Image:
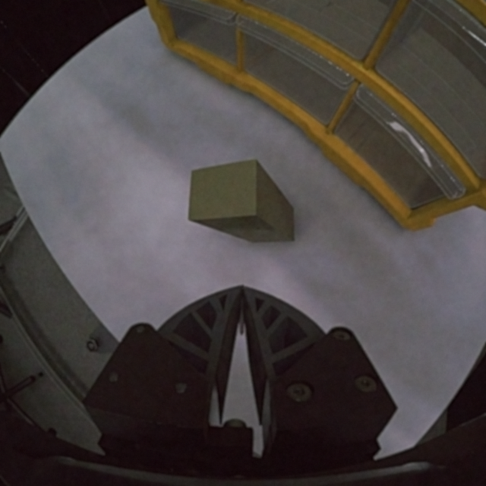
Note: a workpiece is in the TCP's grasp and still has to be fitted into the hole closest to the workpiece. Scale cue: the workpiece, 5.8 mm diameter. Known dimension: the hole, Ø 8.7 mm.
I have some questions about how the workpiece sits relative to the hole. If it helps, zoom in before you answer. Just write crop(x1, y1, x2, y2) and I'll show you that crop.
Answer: crop(140, 190, 310, 360)
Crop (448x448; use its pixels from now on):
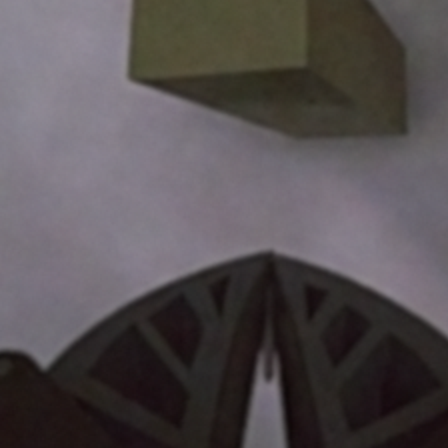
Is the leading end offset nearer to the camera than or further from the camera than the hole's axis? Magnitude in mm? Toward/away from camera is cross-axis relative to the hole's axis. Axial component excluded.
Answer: Nearer, 6.7 mm
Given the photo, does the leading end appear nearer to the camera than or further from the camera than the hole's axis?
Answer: Nearer
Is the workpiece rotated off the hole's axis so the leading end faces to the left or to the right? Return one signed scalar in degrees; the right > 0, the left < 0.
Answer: 0
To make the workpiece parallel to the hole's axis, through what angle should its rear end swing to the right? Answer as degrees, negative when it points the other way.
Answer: 0
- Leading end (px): (270, 256)
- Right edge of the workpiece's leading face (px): (286, 256)
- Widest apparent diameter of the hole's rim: 43 px
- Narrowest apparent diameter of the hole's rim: 9 px
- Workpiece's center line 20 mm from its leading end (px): (268, 359)
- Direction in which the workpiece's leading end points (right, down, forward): [0.02, -0.99, 0.12]
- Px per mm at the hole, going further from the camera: 1.0
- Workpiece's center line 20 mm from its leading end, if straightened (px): (268, 359)
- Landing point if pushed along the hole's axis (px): (274, 71)
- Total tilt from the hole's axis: 0°
